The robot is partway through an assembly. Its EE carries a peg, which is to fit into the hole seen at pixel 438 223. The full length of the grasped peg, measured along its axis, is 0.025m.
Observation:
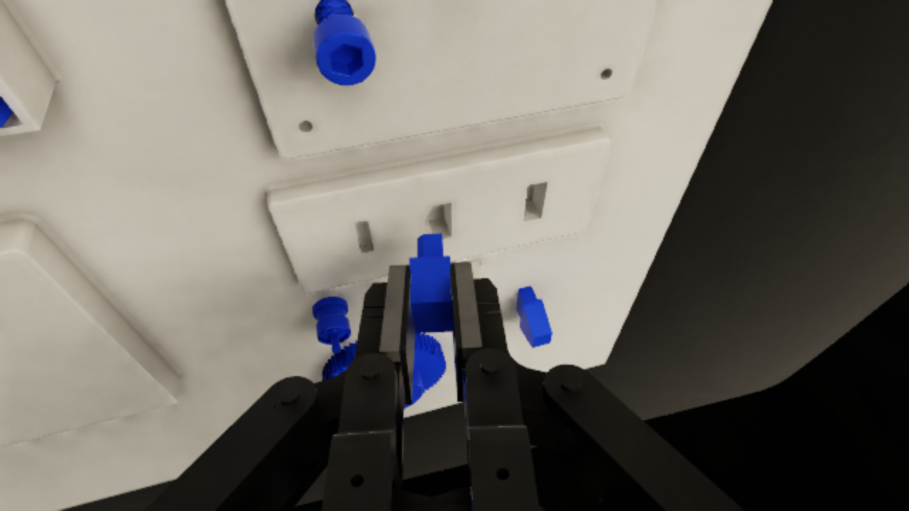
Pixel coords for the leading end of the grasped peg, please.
(430, 248)
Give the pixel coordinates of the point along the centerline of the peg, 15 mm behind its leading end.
(431, 288)
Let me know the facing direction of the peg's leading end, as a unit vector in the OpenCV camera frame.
[-0.04, -0.84, 0.54]
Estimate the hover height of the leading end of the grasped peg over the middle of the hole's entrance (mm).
17.0
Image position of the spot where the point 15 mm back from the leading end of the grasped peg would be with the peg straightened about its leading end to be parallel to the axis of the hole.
(442, 283)
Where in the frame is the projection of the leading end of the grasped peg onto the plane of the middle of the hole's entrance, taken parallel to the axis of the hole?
(419, 211)
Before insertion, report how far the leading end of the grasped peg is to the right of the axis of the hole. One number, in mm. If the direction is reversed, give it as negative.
-5.0
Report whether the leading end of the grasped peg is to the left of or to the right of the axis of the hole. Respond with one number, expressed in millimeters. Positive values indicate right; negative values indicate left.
-5.0
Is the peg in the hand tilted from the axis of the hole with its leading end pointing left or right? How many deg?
14° right
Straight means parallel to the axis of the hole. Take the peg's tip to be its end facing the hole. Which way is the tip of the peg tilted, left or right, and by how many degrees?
Right, 14 degrees
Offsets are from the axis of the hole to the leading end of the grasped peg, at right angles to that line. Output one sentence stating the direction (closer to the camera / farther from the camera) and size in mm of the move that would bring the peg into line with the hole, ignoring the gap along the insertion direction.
Move it 9.2 mm farther from the camera.
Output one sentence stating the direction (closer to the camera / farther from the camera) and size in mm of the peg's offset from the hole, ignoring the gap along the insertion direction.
The peg is 9.2 mm closer to the camera.
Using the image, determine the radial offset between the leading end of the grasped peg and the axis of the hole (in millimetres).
10.5
